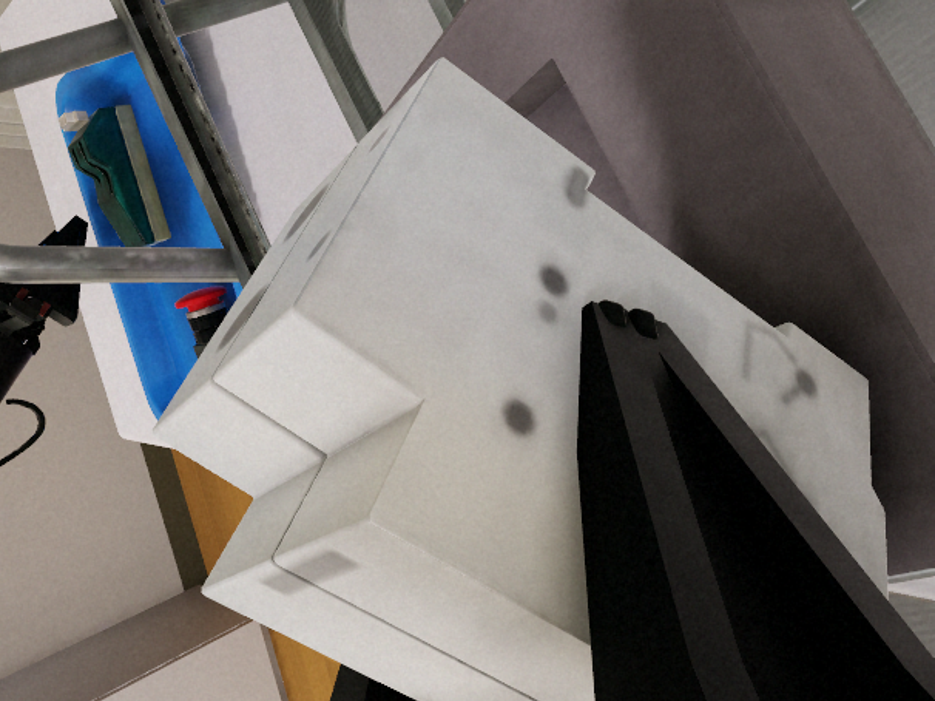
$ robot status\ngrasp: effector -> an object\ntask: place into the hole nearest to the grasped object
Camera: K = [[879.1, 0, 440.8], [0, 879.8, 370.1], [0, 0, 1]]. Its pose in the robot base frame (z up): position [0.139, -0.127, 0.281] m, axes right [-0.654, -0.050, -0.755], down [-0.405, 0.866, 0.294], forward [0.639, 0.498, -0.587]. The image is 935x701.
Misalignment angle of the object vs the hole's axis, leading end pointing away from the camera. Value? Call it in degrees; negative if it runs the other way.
13

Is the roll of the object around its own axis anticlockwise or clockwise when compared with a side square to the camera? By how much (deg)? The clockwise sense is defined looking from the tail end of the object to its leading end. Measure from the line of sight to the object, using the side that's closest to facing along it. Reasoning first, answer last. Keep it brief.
Across its leading end, its midline runs from (354, 137) to (764, 418)
Square to the camera, that would run from (325, 239) to (853, 347)
So it's rolled about 32° clockwise
So: 32° clockwise

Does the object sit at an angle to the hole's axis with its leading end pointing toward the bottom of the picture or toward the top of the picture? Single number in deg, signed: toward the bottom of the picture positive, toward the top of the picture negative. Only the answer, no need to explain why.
-39

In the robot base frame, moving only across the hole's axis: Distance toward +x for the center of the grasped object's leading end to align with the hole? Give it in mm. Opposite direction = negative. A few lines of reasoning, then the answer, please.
Move toward the bottom of the picture ≈ 2.3 mm, along [-0.60, 0.80, 0.00]
Move further from the camera ≈ 25.2 mm, along [0.80, 0.60, 0.00]
x: 2.3 × -0.6 + 25.2 × 0.8 = 18.8 mm
So: 18.8

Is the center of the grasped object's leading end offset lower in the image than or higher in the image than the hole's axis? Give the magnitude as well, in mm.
2.3 mm higher

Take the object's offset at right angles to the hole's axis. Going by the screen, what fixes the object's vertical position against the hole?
Bring it lower

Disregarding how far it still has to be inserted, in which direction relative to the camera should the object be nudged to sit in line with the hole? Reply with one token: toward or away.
away

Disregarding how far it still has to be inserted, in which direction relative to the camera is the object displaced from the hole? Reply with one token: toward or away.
toward

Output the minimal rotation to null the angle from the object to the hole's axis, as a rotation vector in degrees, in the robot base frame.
[25, 32, 0]

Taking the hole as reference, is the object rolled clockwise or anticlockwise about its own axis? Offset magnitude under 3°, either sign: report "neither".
neither

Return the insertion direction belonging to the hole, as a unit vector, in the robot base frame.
[0.00, 0.00, -1.00]

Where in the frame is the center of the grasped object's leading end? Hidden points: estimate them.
(579, 291)

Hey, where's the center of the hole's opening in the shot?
(583, 306)

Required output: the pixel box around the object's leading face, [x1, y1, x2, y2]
[297, 44, 867, 454]

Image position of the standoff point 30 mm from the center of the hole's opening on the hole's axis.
(449, 357)

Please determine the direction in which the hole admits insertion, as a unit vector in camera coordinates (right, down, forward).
[0.75, -0.29, 0.59]

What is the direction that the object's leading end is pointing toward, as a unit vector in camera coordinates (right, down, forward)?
[0.25, -0.78, 0.57]

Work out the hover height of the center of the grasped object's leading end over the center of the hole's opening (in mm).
25.7
